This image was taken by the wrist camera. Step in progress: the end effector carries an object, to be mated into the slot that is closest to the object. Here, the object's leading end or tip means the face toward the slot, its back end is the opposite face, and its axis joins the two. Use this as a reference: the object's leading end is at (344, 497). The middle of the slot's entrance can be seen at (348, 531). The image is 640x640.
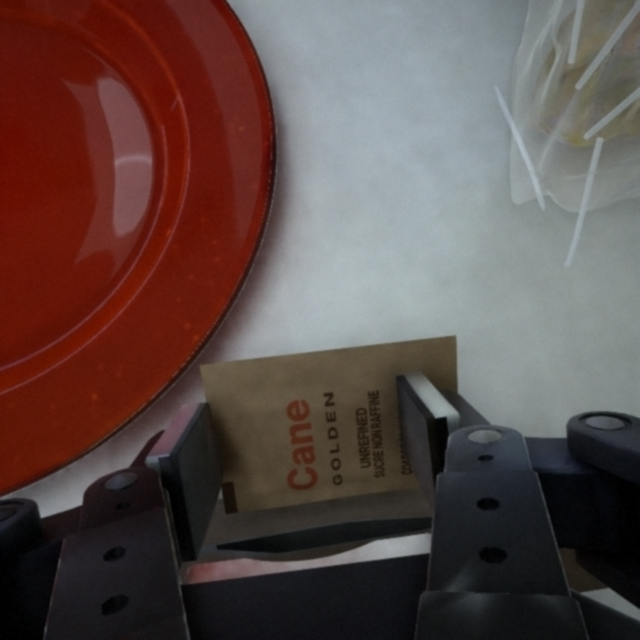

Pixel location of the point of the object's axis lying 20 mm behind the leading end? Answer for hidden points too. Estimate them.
(337, 431)
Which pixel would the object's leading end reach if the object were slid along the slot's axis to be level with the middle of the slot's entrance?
(346, 515)
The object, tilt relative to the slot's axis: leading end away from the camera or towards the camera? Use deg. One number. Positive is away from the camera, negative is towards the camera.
-0.3
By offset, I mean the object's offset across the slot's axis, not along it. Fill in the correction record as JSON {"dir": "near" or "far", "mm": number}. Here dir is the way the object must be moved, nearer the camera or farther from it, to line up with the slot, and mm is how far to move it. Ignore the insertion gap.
{"dir": "near", "mm": 6.7}
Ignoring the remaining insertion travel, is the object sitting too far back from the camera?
Yes.
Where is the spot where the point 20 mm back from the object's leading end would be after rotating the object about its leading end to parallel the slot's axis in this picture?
(336, 431)
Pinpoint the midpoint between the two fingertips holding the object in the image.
(308, 416)
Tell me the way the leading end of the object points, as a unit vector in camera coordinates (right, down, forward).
[0.10, 0.96, 0.27]
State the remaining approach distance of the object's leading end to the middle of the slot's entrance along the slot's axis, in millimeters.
5.6 mm
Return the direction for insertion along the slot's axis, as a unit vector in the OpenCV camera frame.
[0.11, 0.95, 0.28]
